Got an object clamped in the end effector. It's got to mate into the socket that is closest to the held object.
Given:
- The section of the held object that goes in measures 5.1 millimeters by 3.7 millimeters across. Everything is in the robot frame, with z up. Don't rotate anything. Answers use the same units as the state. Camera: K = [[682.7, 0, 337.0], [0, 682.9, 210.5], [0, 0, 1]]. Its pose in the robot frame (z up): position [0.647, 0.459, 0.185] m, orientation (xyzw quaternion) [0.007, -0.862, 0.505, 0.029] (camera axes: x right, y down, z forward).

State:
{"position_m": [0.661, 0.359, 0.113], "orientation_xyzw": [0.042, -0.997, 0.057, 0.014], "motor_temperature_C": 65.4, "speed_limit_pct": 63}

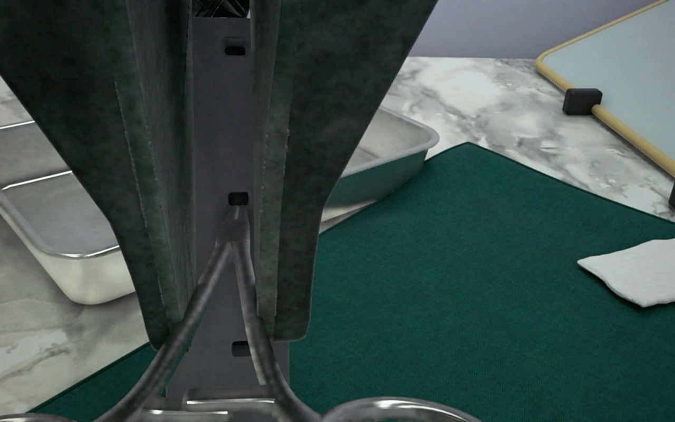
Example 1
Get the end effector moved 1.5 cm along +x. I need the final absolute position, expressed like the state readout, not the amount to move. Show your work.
Now at [0.661, 0.359, 0.113]
Move by [0.015, 0.000, 0.000]
x: 0.661 + 0.015 = 0.676
y: 0.359 + 0.000 = 0.359
z: 0.113 + 0.000 = 0.113
Answer: [0.676, 0.359, 0.113]
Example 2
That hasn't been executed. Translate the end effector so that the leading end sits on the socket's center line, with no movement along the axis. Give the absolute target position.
[0.661, 0.358, 0.115]
